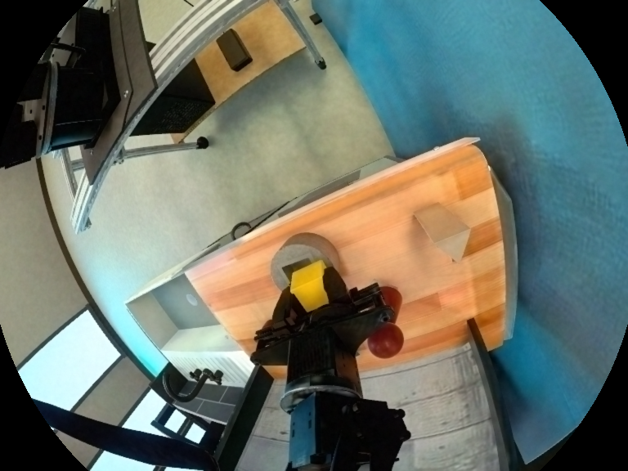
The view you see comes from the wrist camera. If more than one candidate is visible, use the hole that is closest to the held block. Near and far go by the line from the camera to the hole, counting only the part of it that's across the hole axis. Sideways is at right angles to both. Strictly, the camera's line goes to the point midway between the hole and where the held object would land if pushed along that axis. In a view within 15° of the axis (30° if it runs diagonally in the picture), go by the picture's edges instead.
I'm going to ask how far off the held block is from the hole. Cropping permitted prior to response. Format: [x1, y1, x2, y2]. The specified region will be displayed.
[250, 210, 370, 330]
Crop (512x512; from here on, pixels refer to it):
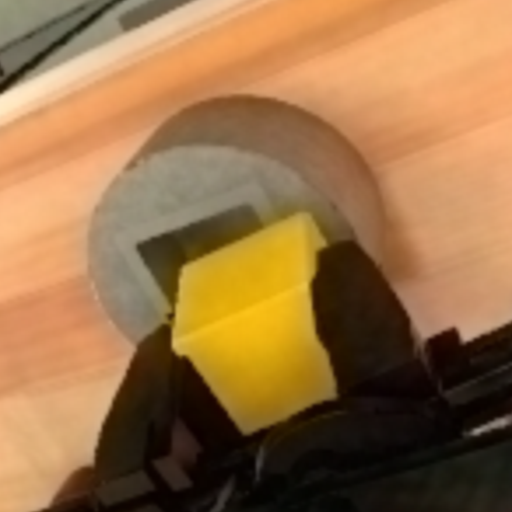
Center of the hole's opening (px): [222, 280]
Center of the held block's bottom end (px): [275, 290]
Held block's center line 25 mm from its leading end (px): [277, 359]
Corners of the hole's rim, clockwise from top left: [133, 244], [250, 201], [314, 315], [198, 350]
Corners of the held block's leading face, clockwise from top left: [179, 265], [306, 206], [368, 313], [246, 365]
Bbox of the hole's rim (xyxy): [133, 201, 314, 350]
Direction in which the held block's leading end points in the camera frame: [-0.01, -0.36, 0.93]
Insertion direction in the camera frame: [0.22, -0.37, 0.90]
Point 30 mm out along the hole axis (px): [182, 360]
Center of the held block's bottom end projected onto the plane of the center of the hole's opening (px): [280, 278]
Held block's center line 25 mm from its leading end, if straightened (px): [246, 359]
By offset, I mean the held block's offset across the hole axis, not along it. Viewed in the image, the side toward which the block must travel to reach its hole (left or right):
Left
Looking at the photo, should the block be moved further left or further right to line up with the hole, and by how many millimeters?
Further left, 11 mm
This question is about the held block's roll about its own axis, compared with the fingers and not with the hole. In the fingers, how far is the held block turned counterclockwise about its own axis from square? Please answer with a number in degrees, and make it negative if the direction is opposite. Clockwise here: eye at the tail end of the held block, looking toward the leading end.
0
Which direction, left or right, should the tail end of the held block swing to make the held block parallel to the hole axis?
Left
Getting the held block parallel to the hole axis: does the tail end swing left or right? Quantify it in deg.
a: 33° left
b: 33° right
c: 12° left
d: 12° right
c
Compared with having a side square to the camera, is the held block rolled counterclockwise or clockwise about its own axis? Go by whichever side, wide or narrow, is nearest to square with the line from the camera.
Counterclockwise
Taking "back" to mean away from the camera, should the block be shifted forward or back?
back
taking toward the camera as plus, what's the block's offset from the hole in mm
+7 mm
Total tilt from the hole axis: 13°
